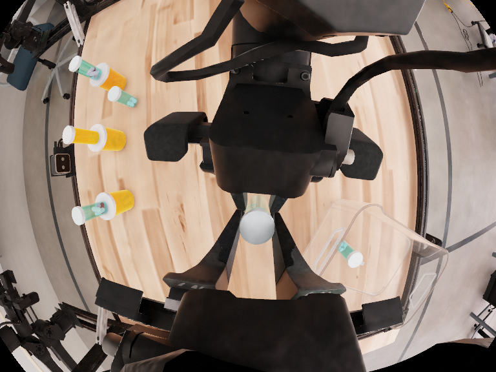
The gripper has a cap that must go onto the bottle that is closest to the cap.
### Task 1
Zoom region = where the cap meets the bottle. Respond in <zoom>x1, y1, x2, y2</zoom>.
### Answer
<zoom>220, 190, 320, 290</zoom>
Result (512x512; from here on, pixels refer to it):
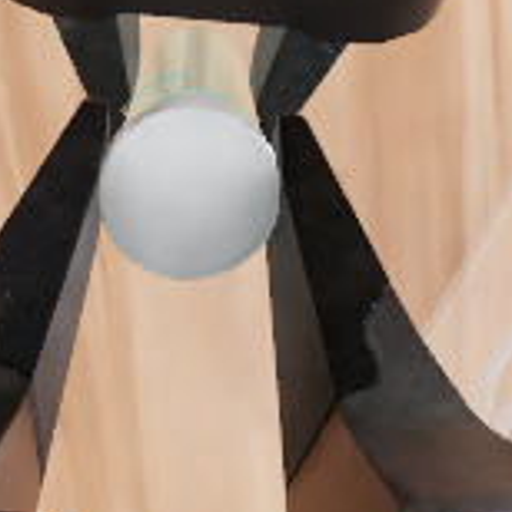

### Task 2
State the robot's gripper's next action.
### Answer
Tilt the cap's rear end 3 degrees away from the viewer, pivoting on its leading end. Shift the cap 1.6 mm toward the viewer. Then guide it straight on.

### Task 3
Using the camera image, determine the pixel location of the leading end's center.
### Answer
(189, 184)

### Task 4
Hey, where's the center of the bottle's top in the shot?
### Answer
(191, 157)

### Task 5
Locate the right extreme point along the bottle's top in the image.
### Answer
(265, 157)

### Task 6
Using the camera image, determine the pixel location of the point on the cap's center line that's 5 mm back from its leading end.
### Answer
(189, 193)

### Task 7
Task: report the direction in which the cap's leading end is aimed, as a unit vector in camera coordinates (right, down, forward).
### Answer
[0.03, -0.06, 1.00]

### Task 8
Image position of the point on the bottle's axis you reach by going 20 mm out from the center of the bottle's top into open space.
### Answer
(190, 198)

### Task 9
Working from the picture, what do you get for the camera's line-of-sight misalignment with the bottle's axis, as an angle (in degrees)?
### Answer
16

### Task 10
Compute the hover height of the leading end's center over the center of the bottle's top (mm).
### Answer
8.5

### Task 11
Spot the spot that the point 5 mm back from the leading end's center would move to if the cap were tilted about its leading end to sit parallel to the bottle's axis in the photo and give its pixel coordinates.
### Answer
(188, 194)
